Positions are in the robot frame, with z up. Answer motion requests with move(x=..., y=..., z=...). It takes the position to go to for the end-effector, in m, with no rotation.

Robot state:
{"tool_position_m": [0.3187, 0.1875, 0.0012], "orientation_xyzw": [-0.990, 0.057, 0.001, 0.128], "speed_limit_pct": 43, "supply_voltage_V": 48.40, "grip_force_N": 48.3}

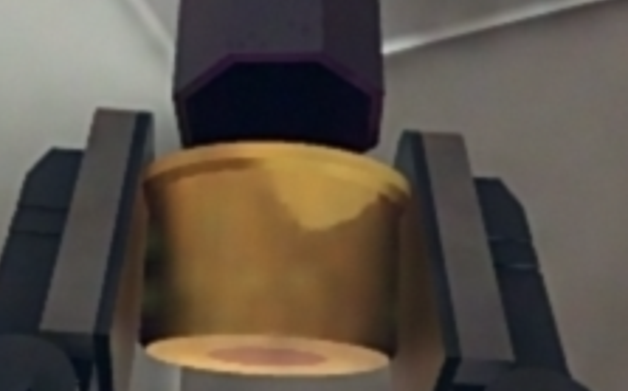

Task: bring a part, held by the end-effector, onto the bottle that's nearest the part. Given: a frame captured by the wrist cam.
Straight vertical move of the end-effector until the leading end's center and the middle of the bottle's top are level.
move(x=0.3187, y=0.1875, z=-0.0052)
